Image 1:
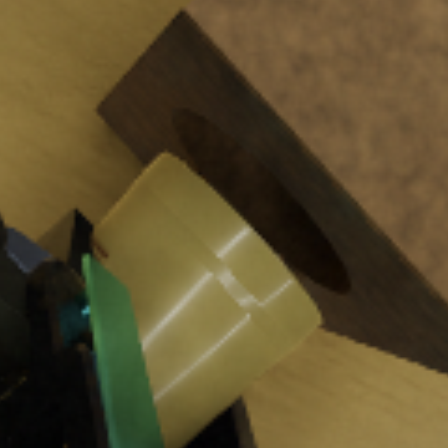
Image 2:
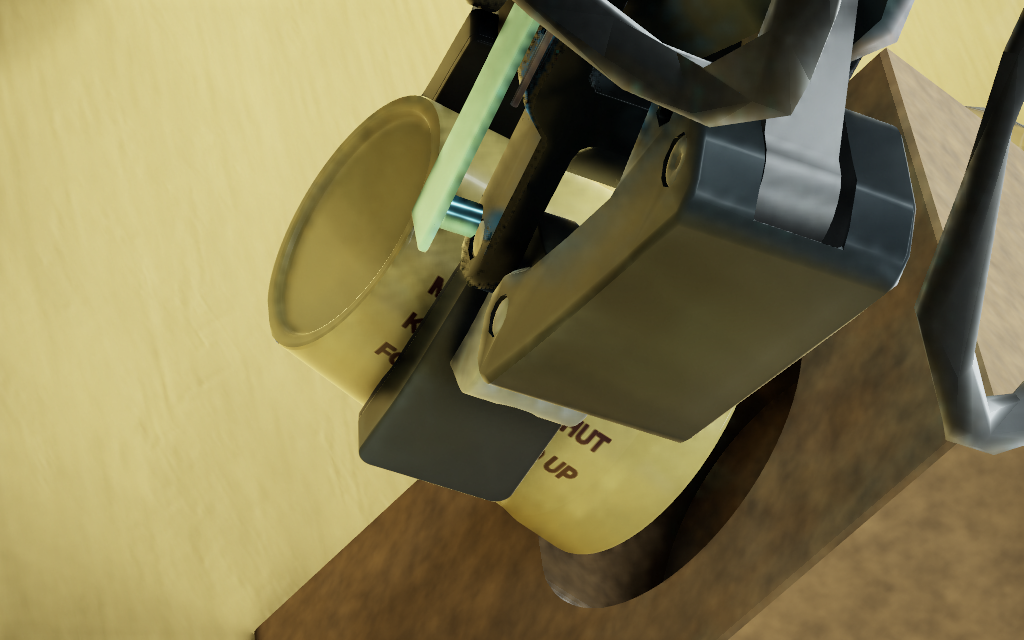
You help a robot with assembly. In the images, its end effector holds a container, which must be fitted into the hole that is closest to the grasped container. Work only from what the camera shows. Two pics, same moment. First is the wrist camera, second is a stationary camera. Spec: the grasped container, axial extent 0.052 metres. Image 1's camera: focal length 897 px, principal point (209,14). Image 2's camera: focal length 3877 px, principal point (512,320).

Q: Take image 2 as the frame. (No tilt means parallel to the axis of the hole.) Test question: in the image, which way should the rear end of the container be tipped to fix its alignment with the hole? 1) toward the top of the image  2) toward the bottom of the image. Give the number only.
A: 1
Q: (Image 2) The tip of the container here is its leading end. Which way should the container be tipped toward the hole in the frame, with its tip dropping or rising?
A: dropping
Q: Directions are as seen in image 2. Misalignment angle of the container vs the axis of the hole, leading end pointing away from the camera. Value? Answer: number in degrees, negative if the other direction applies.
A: -1
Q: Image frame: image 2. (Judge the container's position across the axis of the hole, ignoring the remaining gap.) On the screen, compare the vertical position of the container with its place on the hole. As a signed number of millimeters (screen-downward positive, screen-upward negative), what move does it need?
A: +2.9 mm
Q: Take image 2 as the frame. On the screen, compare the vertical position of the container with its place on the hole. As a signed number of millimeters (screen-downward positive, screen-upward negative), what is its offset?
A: -2.9 mm
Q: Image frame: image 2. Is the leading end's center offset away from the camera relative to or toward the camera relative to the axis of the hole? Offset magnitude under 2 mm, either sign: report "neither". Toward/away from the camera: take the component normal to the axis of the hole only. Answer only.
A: Toward
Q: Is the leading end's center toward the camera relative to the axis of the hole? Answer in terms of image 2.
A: Yes
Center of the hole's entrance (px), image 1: (256,200)
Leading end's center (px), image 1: (239,235)
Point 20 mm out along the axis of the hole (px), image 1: (186,271)
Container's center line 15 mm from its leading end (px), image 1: (184,290)
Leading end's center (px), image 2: (647,401)
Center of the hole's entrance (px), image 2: (666,439)
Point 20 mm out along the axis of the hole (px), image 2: (560,369)
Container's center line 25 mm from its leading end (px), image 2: (505,319)
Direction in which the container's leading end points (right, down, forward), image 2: [0.78, 0.45, 0.44]
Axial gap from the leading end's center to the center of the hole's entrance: 8.0 mm
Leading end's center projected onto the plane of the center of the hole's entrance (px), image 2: (689,429)
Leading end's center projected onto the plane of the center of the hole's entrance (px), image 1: (267,207)
